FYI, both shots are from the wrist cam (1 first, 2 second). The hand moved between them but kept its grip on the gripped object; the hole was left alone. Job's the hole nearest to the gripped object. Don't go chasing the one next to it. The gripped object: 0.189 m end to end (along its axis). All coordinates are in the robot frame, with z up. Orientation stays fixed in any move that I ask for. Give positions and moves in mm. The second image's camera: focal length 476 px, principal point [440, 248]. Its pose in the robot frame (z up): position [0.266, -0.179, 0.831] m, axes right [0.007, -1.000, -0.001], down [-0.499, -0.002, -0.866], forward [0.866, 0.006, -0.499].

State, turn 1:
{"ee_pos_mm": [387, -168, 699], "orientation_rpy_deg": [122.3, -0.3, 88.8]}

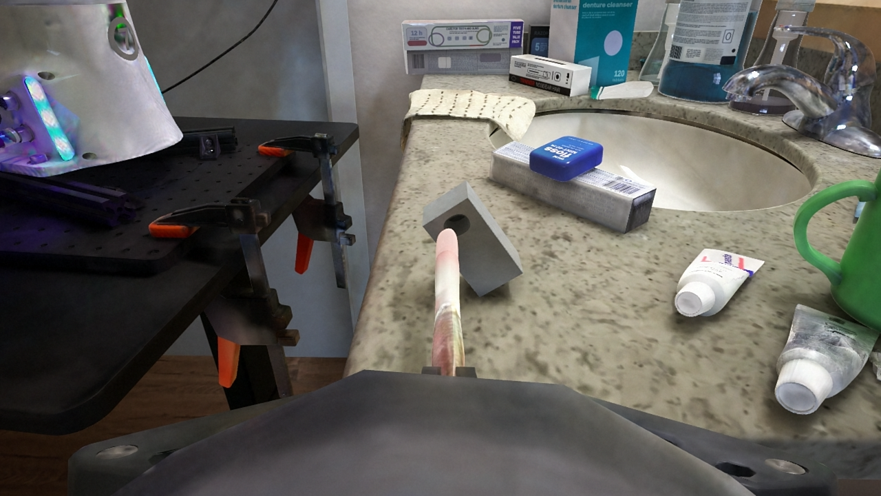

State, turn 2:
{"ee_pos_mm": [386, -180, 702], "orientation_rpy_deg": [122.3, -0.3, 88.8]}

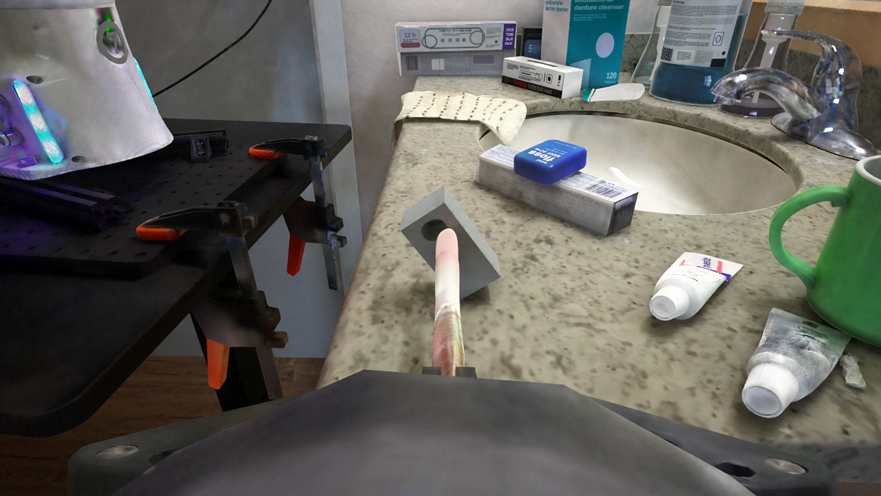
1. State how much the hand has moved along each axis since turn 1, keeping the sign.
[-1, -12, 3]
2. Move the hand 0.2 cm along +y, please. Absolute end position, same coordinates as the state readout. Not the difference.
[386, -178, 702]
